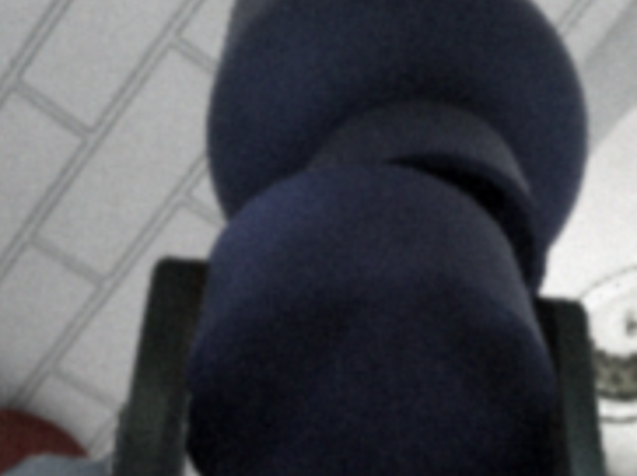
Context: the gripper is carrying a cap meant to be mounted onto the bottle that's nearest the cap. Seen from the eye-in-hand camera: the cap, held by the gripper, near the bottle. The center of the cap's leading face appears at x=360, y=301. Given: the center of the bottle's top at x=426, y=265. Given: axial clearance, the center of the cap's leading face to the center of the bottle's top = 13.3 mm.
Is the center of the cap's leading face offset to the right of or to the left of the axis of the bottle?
Left
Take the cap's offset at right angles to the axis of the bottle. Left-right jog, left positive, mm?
-9.7 mm
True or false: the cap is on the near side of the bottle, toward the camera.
True
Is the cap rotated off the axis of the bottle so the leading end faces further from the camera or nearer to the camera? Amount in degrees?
Nearer, 0.7 degrees
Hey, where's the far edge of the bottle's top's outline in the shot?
x=440, y=365
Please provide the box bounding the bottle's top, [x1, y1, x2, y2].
[301, 153, 548, 366]
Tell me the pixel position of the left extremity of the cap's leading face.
x=203, y=320
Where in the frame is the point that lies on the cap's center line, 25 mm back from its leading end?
x=368, y=417
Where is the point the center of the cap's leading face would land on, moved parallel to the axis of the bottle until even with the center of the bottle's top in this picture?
x=355, y=254
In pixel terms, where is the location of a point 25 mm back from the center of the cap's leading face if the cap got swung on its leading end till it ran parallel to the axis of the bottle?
x=372, y=415
